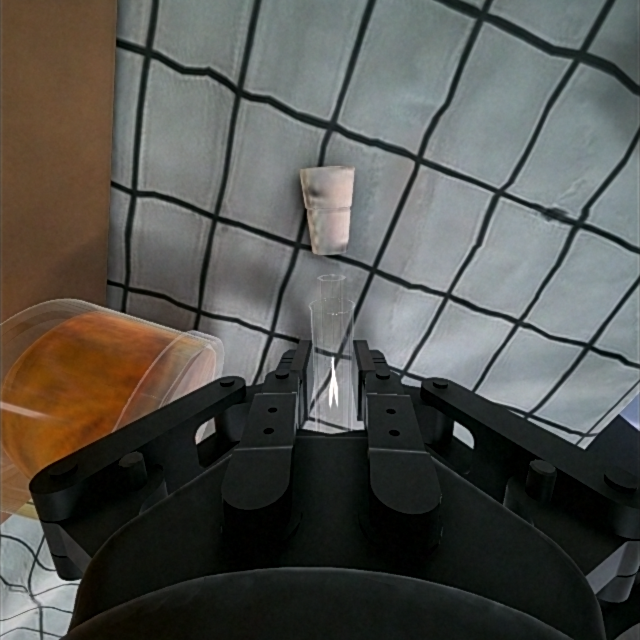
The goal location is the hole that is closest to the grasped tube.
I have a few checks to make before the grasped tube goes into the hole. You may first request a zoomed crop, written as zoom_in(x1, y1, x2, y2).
zoom_in(270, 220, 430, 380)
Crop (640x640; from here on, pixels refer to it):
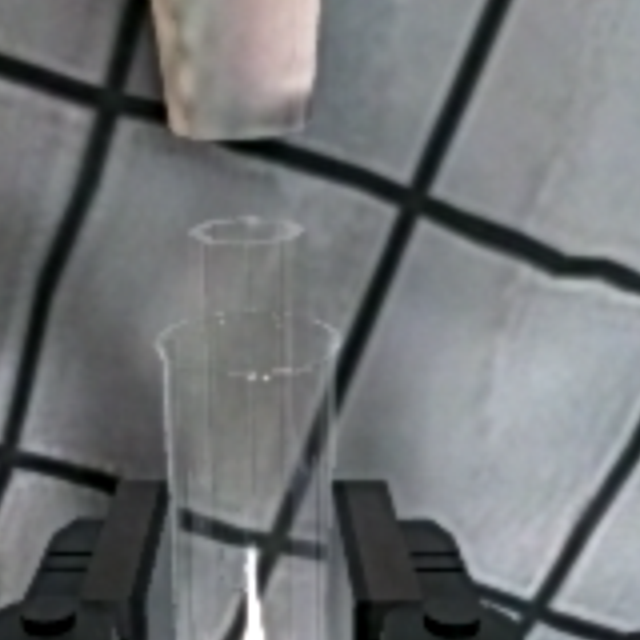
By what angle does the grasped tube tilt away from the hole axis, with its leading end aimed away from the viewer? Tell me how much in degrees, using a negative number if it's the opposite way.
+1
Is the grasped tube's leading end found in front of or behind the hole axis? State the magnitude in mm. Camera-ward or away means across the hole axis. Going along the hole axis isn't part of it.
Unclear from this view: probably between 2.0 mm in front and 8.0 mm behind. I'd look again from closer, or from another side.
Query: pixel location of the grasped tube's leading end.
[246, 230]
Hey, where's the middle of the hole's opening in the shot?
[240, 127]
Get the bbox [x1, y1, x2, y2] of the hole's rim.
[177, 115, 302, 139]
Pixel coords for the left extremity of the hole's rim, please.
[176, 130]
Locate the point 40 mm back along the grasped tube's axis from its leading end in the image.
[251, 556]
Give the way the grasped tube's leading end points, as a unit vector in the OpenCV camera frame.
[-0.03, -0.93, -0.36]
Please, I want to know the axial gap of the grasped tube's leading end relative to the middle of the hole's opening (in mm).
11.3 mm
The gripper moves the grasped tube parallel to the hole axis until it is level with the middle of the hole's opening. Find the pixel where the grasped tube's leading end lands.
[242, 126]
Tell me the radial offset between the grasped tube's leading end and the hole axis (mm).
0.2 mm
